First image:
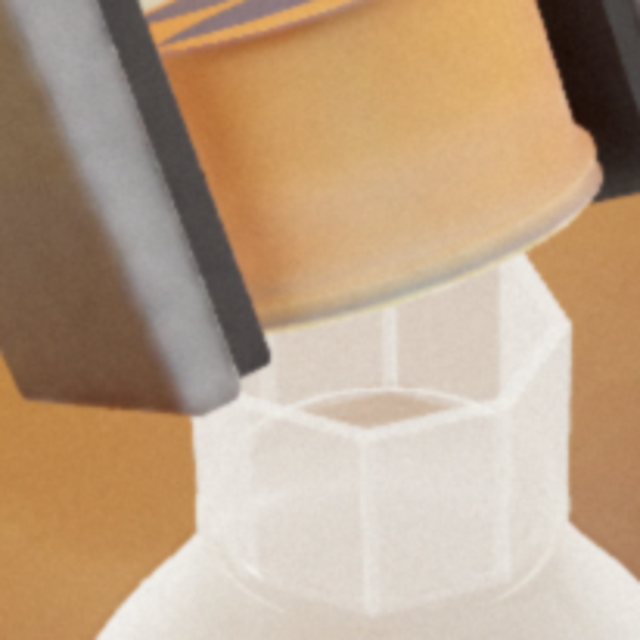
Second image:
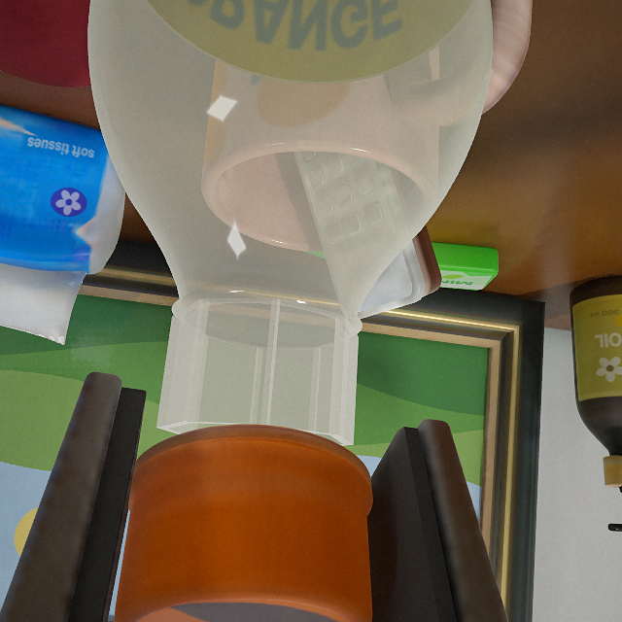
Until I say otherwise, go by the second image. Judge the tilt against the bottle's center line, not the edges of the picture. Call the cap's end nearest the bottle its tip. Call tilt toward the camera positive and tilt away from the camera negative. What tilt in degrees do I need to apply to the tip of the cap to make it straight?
+24°

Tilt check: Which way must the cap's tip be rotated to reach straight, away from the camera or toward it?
The tip must be rotated 24° toward the camera.

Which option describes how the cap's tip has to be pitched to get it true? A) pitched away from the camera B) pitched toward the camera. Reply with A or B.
B

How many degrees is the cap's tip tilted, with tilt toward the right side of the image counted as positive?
-3°

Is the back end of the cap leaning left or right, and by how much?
Right, 3°

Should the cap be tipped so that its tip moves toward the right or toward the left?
Its tip should move toward the right.
